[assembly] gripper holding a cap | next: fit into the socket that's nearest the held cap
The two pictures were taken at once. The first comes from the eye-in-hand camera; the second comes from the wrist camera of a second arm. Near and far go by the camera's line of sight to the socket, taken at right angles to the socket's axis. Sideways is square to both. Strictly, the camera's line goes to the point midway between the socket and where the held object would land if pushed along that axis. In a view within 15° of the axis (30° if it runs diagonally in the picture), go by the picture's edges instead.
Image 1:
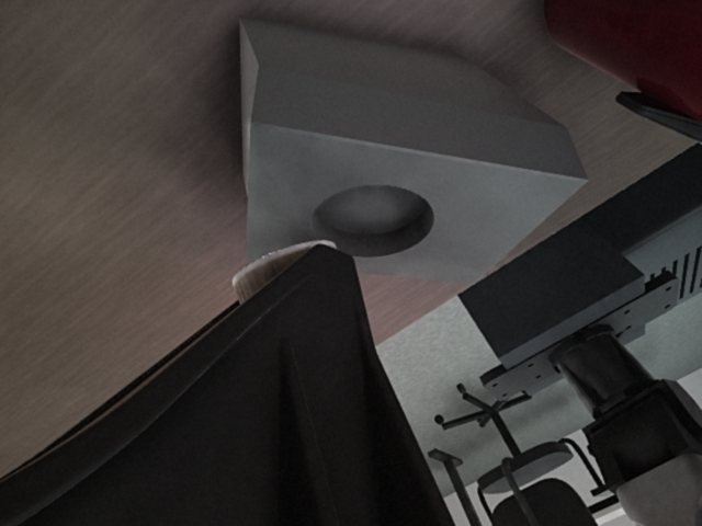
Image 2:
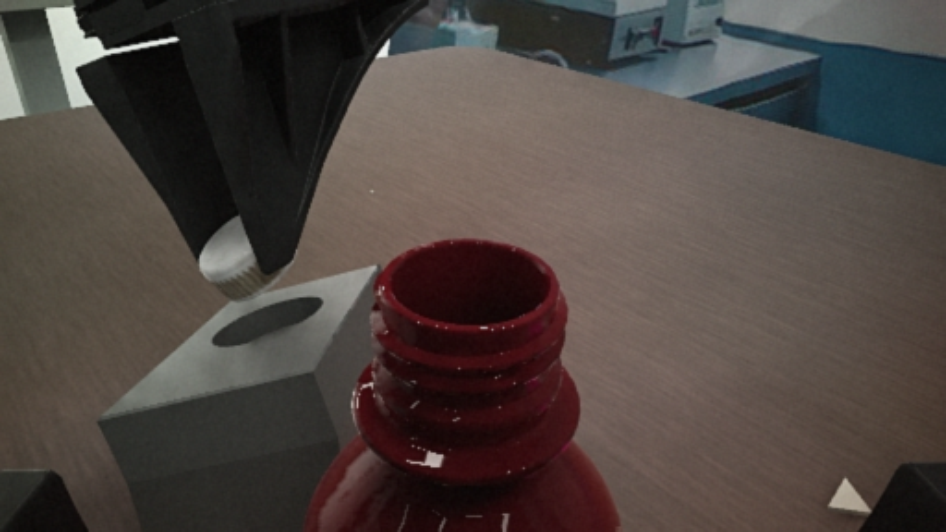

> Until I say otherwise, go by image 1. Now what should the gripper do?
Swing the cap's rear end 22° to the left and 17° toward the viewer, pivoting on its leading end. Shift the cap 25.0 mm to the right and 2.6 mm toward the viewer. Then push it straight in.
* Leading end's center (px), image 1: [284, 264]
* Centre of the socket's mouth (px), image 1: [372, 225]
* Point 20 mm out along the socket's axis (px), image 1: [375, 286]
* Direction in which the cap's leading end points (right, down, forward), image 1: [-0.38, -0.90, 0.20]
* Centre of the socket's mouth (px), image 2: [268, 320]
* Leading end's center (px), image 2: [261, 268]
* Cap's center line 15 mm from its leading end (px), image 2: [232, 239]
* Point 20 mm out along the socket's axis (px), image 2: [245, 262]
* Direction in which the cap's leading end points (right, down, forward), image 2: [0.45, 0.65, 0.62]
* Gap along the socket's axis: 11.7 mm
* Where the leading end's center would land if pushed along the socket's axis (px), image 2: [273, 298]
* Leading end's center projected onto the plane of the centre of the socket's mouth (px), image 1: [287, 229]

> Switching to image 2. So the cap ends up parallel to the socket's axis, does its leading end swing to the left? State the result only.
Yes

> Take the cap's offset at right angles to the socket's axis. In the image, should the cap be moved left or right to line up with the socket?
Left
